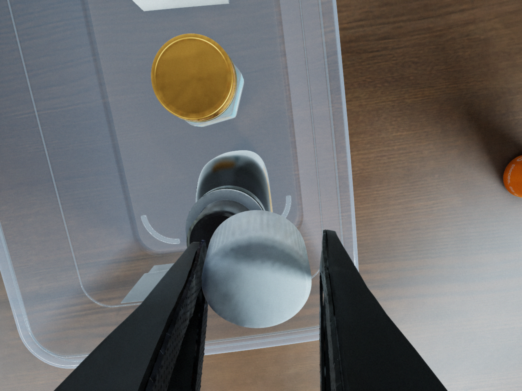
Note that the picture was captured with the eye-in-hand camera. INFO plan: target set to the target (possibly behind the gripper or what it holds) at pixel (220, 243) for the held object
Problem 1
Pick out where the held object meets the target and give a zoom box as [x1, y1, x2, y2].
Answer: [180, 131, 440, 391]
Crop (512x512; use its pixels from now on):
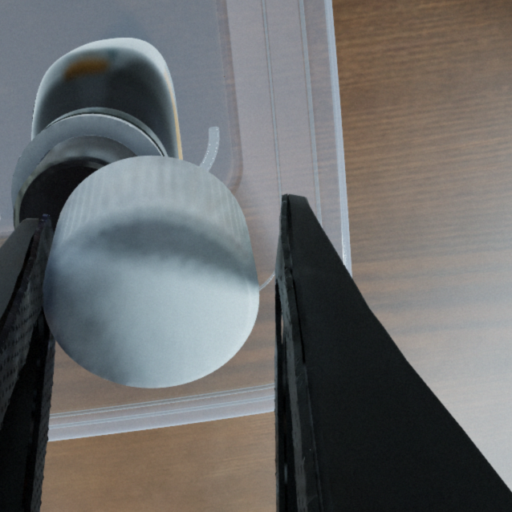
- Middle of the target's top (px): (80, 220)
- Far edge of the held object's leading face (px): (129, 318)
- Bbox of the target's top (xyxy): [13, 154, 148, 284]
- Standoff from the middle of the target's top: 4.0 mm
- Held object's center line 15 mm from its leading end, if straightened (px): (148, 279)
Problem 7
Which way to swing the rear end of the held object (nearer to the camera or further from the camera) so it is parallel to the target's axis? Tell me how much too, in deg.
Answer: Nearer, 12°
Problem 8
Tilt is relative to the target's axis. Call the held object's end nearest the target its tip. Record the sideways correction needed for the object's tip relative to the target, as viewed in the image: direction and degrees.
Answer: Right, 4°
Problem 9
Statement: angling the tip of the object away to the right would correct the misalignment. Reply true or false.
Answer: true
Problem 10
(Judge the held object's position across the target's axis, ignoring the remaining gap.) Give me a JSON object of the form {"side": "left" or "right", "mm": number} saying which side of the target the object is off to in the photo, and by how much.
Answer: {"side": "right", "mm": 11.8}
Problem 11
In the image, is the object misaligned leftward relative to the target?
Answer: No
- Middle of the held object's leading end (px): (152, 242)
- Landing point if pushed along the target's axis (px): (152, 233)
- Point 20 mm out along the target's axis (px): (60, 266)
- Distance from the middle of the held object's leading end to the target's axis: 11.9 mm
